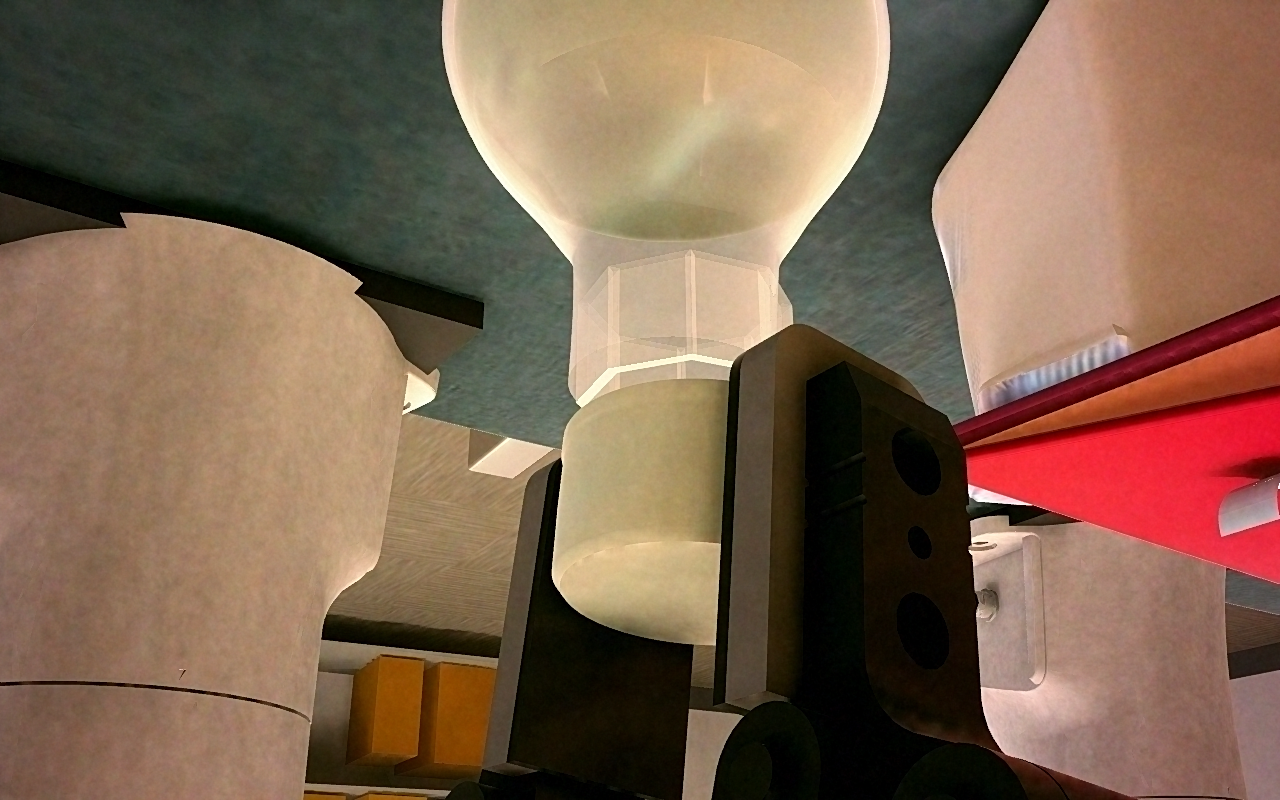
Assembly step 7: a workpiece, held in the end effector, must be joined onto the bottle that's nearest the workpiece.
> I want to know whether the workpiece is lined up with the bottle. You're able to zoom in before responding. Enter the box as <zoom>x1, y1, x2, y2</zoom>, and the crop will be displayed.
<zoom>460, 210, 890, 640</zoom>
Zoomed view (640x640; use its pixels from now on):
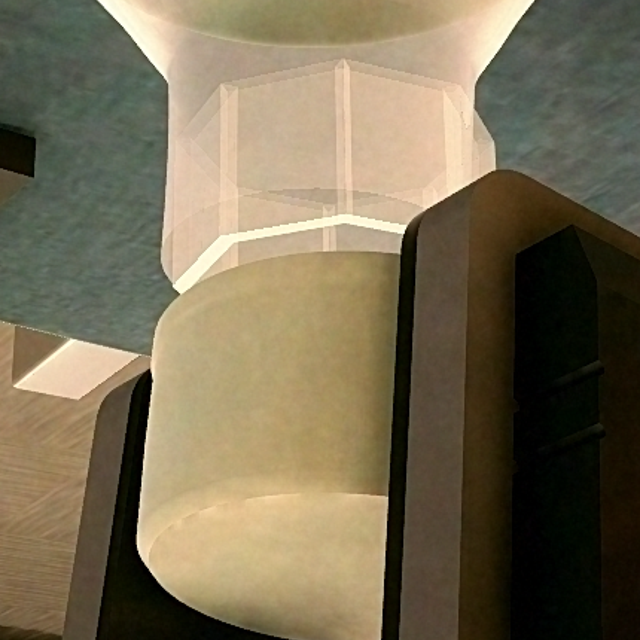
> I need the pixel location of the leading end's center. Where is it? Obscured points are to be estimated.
(365, 362)
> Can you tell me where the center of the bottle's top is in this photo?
(337, 287)
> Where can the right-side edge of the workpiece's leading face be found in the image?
(580, 372)
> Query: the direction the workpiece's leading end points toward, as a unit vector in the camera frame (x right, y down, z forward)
[0.08, -0.86, 0.50]
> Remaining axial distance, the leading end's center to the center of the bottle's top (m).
0.0092 m
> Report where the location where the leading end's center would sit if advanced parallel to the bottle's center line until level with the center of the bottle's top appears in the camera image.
(362, 250)
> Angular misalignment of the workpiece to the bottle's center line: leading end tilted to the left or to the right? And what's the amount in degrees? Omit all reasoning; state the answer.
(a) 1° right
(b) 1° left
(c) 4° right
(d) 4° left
c
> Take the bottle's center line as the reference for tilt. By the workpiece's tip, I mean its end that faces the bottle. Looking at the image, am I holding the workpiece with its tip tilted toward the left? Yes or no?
No
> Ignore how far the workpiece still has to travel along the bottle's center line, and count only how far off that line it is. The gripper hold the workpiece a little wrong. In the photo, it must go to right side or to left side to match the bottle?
Left side
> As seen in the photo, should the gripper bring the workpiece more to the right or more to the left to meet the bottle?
It should bring it more to the left.
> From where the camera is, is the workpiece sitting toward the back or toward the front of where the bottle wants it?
front
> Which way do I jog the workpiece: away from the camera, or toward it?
away
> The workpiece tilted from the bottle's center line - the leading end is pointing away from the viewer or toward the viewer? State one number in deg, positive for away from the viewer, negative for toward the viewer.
7
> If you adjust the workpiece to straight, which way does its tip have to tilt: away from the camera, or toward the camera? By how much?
Toward the camera, 7 degrees
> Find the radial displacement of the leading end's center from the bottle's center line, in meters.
0.0071 m
